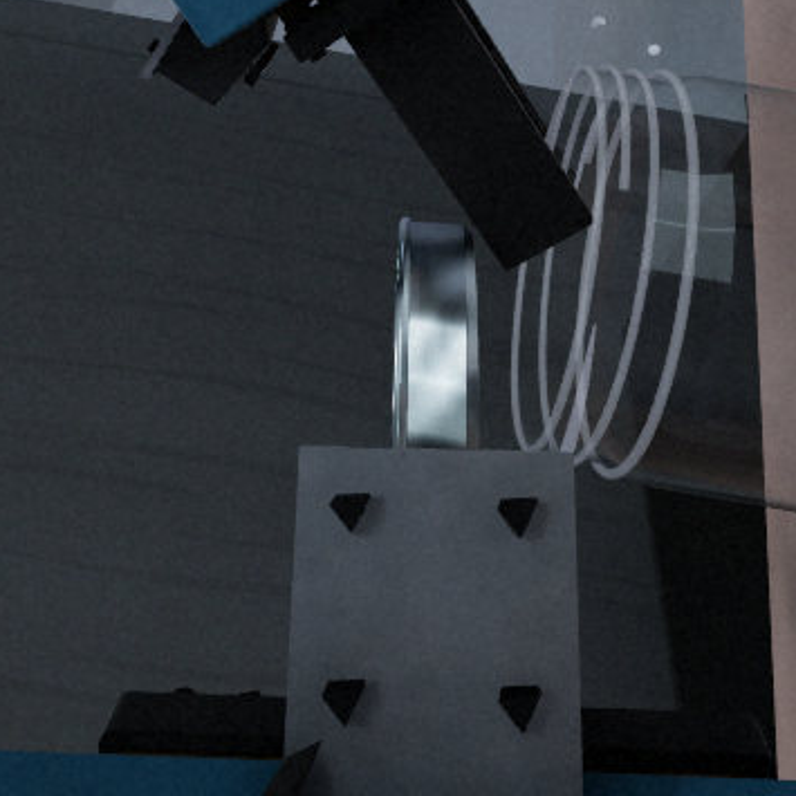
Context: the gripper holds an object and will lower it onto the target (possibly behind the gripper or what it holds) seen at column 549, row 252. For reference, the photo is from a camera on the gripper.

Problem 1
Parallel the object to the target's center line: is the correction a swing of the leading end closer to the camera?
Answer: no
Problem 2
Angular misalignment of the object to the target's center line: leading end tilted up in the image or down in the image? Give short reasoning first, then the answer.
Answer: Leading end at [469, 415]
10 mm back along its center line: [423, 414]
If it were straight, that would be at [424, 407]
The difference has a component of 7.3 px down in the image
At about 4.86 px/mm, that's 7.3 / 4.86 = 1.5 mm
Its tail end leans asin(1.5 / 10) = 9° that way, so its leading end points up in the image
Answer: up
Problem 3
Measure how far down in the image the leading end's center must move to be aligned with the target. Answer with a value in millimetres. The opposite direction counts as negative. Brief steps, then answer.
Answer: Leading end at [469, 415], target at [549, 252]
Gap along the axis ≈ 8.9 mm
Pushed straight on, it lands at [510, 422]
Its miss has a component of 174.5 px down in the image
Scale that way ≈ 4.9 px/mm
Offset = 174.5 / 4.9 = 35.6 mm
Answer: -35.6
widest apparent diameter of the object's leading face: 403 px
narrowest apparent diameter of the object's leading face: 16 px
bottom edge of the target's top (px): [522, 454]
